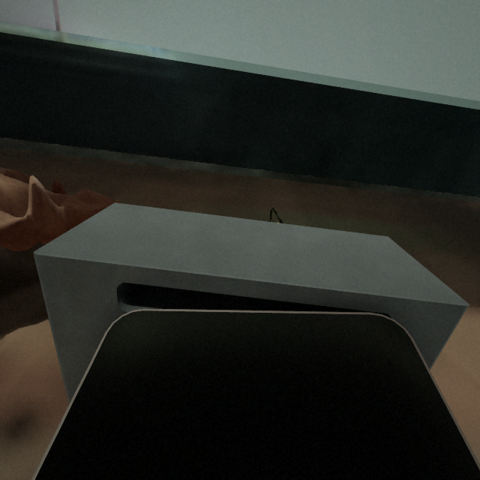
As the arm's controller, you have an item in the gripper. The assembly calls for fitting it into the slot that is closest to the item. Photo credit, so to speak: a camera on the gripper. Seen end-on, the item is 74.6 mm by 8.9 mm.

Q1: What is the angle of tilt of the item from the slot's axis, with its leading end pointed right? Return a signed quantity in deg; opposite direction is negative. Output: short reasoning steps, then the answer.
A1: Leading end at [254, 316]
20 mm back along its center line: [255, 396]
If it were straight, that would be at [256, 384]
The difference has a component of 1.8 px left
At about 4.87 px/mm, that's 1.8 / 4.87 = 0.4 mm
Its back end leans asin(0.4 / 20) = 1° that way, so its leading end points right
=> 1
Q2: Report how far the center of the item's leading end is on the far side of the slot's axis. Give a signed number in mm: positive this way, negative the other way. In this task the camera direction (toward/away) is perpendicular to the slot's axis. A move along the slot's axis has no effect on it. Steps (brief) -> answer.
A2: Leading end at [254, 316], slot at [254, 312]
Gap along the axis ≈ 1.5 mm
Pushed straight in, it lands at [254, 312]
Its miss has a component of 0.0 px farther from the camera
Scale that way ≈ 2.89 px/mm
Offset = 0.0 / 2.89 = 0.0 mm
=> 0.0
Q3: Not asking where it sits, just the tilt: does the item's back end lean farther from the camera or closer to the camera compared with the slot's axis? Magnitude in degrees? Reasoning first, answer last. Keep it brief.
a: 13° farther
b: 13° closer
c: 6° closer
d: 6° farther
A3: If it were straight, the item would be seen about 41° from end-on
It's seen about 54° from end-on
Its back end leans 54 - 41 = 13° farther from the camera, so its leading end points closer to the camera
=> a
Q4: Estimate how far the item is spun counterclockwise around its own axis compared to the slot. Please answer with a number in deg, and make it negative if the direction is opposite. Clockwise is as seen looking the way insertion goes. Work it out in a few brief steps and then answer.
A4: Across its leading end, its midline runs from [132, 314] to [382, 318]
Matched to the slot, that would run from [129, 303] to [376, 328]
So it's rolled about 8° counterclockwise
=> 8
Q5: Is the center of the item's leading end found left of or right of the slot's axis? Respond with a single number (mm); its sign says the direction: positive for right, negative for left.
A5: 0.1
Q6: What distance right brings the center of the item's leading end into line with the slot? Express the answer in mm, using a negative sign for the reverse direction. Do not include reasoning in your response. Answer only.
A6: -0.1
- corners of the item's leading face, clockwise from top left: [128, 304], [387, 309], [377, 327], [136, 323]
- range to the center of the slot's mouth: 7.5 cm
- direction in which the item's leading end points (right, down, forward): [0.04, -0.61, 0.79]
